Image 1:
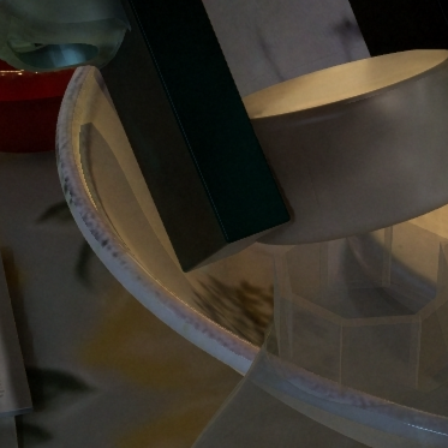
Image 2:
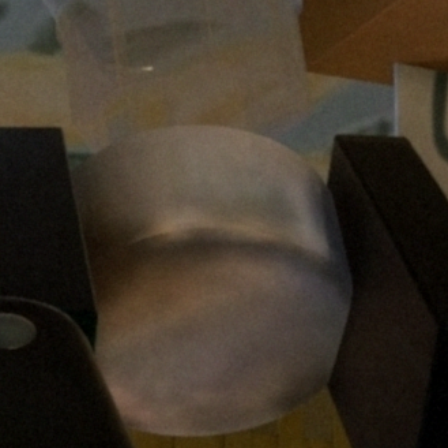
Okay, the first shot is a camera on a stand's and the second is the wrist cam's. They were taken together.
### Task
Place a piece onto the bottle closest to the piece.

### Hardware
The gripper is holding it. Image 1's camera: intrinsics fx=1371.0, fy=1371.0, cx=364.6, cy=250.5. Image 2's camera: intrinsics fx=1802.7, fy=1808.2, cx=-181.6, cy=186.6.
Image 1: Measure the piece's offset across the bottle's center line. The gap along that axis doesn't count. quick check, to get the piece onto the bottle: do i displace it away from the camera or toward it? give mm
away from the camera, 3 mm
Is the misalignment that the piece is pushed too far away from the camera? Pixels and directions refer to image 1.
No
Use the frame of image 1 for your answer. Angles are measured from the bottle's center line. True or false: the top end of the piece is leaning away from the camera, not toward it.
True
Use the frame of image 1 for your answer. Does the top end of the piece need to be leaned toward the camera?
Yes
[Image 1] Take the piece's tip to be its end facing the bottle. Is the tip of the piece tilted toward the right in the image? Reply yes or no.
yes
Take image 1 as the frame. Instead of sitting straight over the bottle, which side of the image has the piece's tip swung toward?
Right
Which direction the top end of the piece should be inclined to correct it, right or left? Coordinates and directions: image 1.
It should be inclined to the right.
